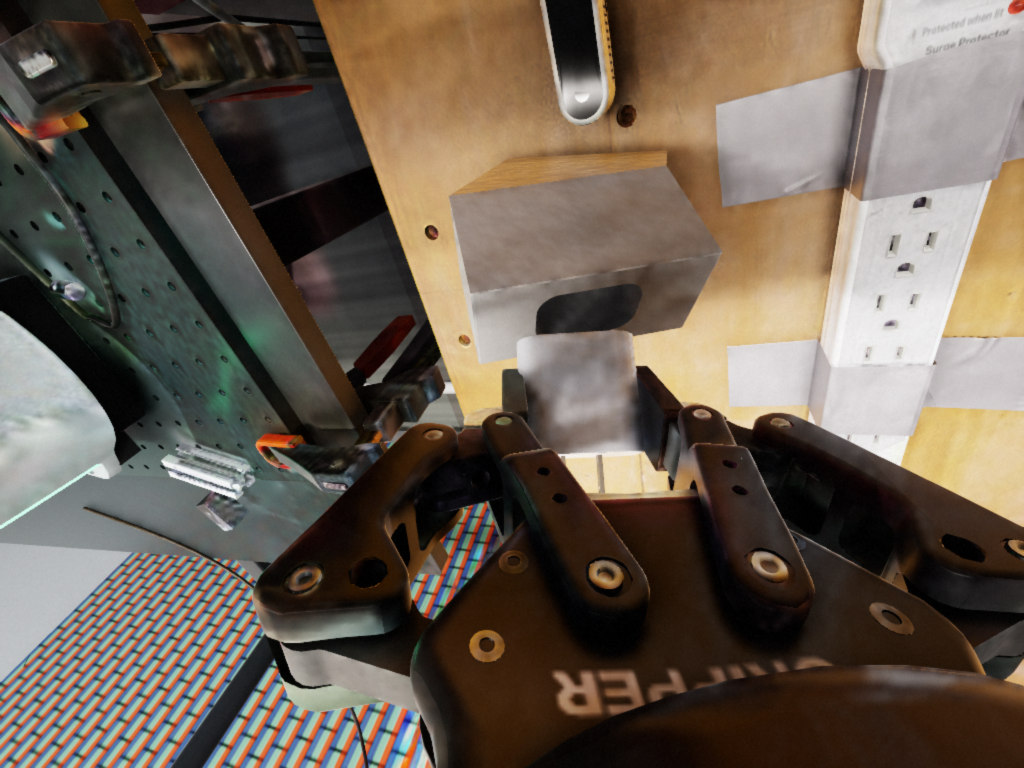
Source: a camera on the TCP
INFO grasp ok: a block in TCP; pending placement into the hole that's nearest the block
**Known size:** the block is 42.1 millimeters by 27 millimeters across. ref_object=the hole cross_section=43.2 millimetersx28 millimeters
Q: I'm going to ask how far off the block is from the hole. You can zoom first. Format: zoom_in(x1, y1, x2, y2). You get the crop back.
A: zoom_in(400, 190, 720, 510)
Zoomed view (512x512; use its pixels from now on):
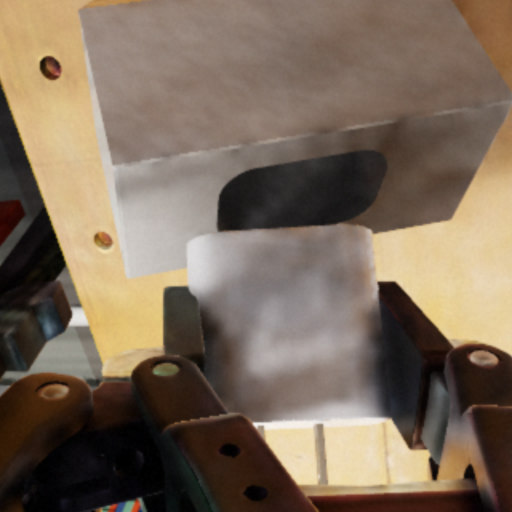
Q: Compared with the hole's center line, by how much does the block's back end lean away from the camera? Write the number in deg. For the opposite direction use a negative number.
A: 14
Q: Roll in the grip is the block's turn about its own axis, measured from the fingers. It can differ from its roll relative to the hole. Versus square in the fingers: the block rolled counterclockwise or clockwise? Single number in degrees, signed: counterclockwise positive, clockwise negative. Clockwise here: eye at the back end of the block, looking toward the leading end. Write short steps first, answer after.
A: Across its leading end, its midline runs from [187, 251] to [368, 241]
Square in the fingers, that would run from [187, 248] to [365, 244]
So it's rolled about 6° counterclockwise
Final answer: 6
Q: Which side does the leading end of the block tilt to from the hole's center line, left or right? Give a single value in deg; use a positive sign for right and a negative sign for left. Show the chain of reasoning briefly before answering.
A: Leading end at [277, 246]
50 mm back along its center line: [292, 464]
If it were straight, that would be at [347, 446]
The difference has a component of 62.6 px left
At about 4.81 px/mm, that's 62.6 / 4.81 = 13.0 mm
Its back end leans asin(13.0 / 50) = 15° that way, so its leading end points right
Final answer: 15
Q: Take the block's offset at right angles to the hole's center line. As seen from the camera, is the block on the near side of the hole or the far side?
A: near
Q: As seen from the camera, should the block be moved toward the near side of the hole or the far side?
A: far
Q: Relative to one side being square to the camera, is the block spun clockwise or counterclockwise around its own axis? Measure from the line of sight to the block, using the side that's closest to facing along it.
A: clockwise
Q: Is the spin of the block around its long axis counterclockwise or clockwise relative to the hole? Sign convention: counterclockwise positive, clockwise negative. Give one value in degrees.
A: 6
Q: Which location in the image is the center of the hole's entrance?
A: [300, 197]
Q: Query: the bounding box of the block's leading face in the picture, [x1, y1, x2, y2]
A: [186, 224, 372, 265]
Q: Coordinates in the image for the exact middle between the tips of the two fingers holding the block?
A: [275, 318]
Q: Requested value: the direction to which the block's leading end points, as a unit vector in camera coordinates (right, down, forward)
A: [-0.03, -0.97, 0.22]
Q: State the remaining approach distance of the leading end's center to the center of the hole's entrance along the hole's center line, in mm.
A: 15.7 mm
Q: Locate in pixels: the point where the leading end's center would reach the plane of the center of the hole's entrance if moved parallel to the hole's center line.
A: [259, 195]
